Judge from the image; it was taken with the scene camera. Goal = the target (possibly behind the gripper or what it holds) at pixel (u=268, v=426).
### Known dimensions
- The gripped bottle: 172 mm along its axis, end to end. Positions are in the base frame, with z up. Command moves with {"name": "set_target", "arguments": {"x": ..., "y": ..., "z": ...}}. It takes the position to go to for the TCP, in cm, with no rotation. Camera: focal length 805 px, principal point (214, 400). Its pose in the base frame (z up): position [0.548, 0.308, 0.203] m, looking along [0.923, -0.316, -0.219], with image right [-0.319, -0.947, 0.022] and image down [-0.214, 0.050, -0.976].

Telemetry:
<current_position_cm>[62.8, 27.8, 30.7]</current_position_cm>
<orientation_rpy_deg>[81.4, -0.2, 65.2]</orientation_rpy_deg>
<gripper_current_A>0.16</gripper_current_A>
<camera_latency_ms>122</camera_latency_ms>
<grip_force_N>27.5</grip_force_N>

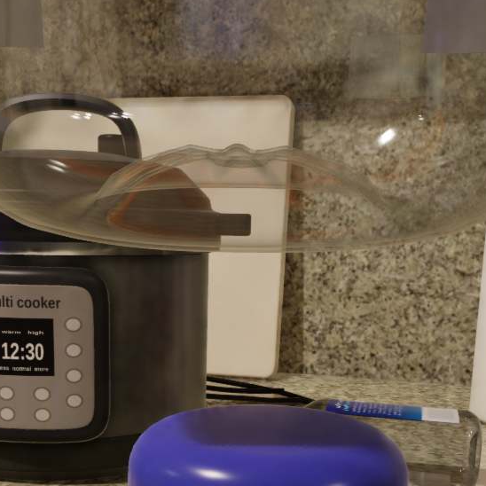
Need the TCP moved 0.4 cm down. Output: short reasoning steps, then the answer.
Now at [62.8, 27.8, 30.7]
Move by [0.0, 0.0, -0.4]
x: 62.8 + 0.0 = 62.8
y: 27.8 + 0.0 = 27.8
z: 30.7 - 0.4 = 30.3
So: {"name": "set_target", "arguments": {"x": 62.8, "y": 27.8, "z": 30.3}}
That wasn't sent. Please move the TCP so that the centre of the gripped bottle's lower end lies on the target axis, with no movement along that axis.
{"name": "set_target", "arguments": {"x": 61.5, "y": 27.9, "z": 30.7}}
